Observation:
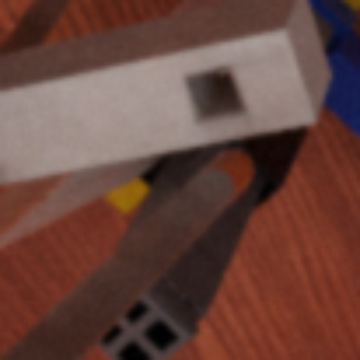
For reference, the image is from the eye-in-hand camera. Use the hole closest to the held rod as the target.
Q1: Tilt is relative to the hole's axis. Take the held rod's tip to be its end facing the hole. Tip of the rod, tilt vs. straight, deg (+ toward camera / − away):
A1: -12°
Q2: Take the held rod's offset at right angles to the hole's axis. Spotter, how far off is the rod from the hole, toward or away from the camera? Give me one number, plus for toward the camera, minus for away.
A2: -6.0 mm
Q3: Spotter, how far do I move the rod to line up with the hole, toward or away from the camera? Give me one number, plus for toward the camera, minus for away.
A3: +6.0 mm
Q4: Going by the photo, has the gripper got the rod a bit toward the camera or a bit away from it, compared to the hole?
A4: A bit away from the camera, 6.0 mm.
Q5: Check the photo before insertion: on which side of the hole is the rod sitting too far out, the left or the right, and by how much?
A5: The right, 6.7 mm
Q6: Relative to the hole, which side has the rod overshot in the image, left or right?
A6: Right
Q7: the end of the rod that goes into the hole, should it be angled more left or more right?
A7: left
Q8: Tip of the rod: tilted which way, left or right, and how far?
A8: 8° to the right
